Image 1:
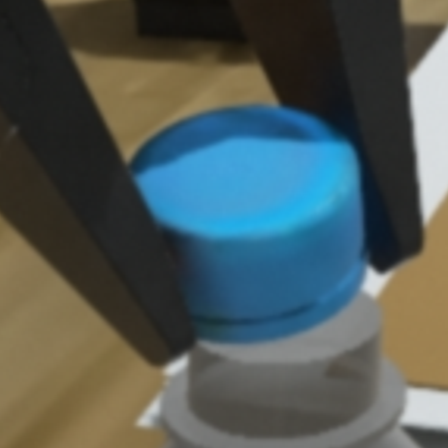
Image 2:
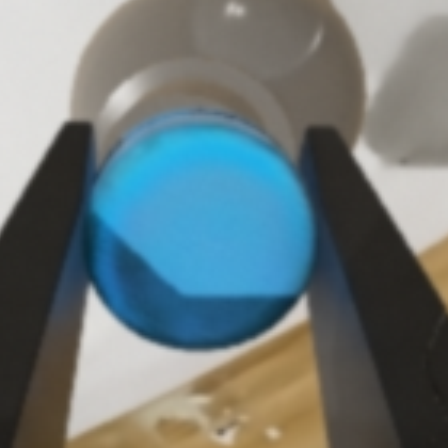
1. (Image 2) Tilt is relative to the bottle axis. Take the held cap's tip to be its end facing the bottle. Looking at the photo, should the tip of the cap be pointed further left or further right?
It should be pointed further right.
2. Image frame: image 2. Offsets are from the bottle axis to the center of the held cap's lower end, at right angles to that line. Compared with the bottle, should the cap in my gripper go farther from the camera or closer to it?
It should go closer to the camera.
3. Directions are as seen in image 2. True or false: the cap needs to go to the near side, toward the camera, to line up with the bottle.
True
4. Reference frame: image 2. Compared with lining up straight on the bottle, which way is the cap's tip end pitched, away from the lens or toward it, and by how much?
Away from the lens, 11°
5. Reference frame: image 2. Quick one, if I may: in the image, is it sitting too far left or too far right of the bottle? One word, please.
right
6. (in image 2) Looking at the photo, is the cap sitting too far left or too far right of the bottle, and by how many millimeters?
Too far right, 3.9 mm
